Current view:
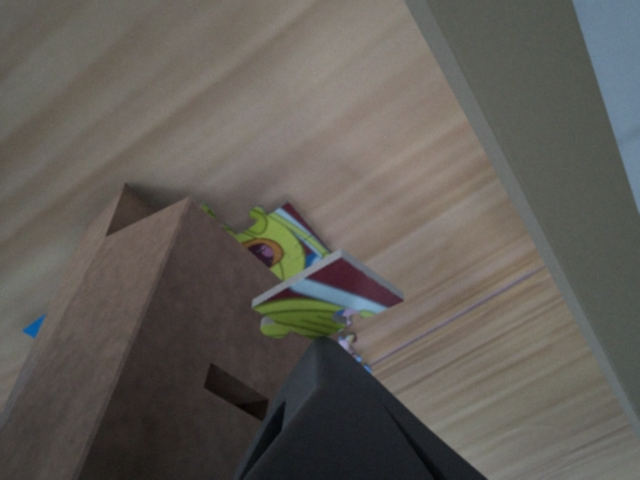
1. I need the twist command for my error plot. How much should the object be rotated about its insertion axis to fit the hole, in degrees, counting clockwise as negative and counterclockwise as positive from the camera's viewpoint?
-2.7°
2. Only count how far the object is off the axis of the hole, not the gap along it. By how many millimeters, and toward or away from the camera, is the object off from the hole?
5.9 mm toward the camera.
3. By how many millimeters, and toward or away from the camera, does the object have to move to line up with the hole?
5.9 mm away from the camera.
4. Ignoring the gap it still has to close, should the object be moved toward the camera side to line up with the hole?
No
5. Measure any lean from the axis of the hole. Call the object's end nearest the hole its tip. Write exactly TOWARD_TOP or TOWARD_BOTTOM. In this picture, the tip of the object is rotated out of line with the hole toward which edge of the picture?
TOWARD_BOTTOM
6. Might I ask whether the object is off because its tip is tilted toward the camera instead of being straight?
No
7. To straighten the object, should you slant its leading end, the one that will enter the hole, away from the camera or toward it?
toward
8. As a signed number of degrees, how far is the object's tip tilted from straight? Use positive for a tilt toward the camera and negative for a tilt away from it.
-6.9°
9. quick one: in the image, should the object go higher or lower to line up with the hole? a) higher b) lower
b
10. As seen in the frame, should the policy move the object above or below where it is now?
Below
